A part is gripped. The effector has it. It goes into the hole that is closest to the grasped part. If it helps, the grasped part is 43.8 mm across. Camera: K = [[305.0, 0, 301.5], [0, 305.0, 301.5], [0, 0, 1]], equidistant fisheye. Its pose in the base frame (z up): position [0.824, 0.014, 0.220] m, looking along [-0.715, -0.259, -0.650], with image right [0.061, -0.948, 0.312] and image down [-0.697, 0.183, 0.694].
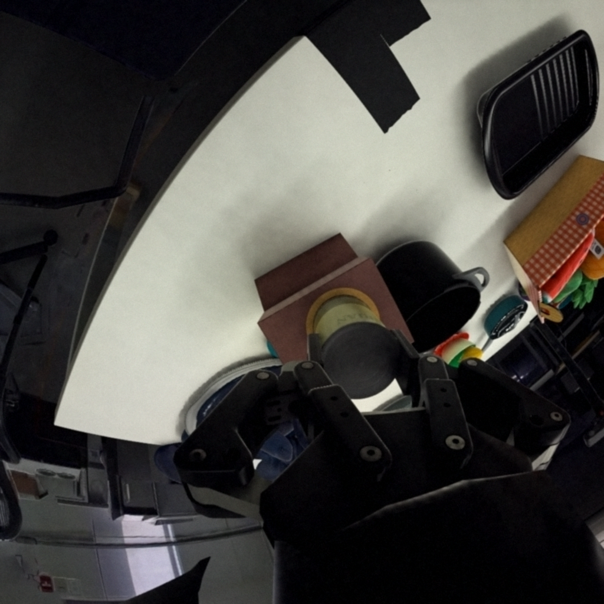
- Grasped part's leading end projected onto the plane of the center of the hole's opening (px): (342, 323)
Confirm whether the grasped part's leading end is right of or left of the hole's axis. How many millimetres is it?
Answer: Left, 1 mm
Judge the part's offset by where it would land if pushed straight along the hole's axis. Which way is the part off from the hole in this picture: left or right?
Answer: left
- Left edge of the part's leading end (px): (312, 326)
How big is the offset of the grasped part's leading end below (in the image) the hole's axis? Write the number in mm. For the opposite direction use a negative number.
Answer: -1
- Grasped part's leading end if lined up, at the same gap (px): (345, 328)
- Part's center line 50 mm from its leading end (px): (357, 354)
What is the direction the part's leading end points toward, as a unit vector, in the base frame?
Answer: [-0.53, -0.28, -0.80]
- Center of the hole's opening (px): (343, 325)
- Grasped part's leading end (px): (344, 326)
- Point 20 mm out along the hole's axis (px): (348, 331)
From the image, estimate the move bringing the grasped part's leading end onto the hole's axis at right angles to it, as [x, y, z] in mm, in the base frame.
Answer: [-1.1, -0.9, 1.2]
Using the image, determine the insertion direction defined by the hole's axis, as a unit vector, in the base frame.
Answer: [-0.61, -0.27, -0.75]
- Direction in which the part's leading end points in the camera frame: [-0.01, -0.23, 0.97]
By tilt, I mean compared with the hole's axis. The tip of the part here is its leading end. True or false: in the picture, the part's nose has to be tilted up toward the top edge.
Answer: False
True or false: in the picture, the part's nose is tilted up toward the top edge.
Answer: True
